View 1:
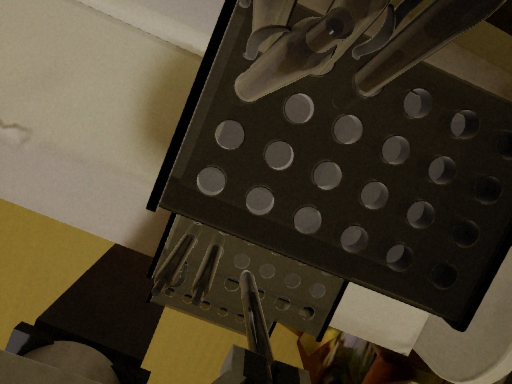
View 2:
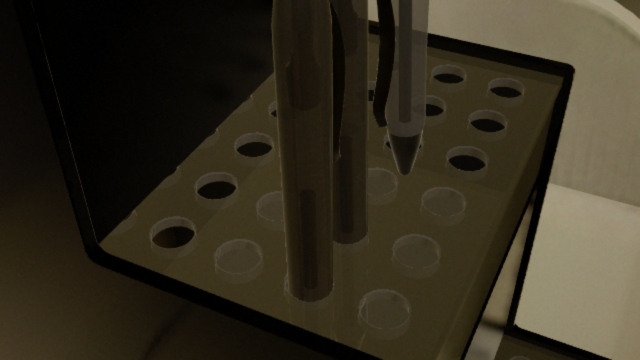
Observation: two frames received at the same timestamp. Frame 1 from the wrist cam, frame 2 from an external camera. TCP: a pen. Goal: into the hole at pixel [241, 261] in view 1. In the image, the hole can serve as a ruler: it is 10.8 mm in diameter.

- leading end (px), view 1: (245, 271)
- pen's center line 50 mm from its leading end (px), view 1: (250, 296)
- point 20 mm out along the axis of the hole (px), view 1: (242, 271)
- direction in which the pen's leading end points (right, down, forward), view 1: [-0.08, -0.11, 0.99]
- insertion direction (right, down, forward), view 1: [-0.05, -0.16, 0.99]
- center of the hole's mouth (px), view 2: (376, 181)
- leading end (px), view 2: (404, 173)
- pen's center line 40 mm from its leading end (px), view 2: (405, 39)
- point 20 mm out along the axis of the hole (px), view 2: (378, 120)
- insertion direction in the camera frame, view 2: [0.02, 0.78, 0.63]
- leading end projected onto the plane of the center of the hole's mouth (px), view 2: (404, 175)
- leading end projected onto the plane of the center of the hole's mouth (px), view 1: (245, 271)
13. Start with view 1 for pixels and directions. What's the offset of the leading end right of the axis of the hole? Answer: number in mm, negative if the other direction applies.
3
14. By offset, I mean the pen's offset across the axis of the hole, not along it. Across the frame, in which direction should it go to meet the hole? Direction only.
left
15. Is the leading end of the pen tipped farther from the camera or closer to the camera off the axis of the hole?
farther
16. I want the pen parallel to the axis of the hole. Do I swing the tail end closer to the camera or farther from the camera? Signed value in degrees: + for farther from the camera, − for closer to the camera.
2.6
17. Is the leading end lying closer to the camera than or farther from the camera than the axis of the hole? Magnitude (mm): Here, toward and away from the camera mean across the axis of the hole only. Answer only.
farther, 8 mm
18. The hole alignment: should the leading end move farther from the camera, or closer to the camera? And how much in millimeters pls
closer, 8 mm
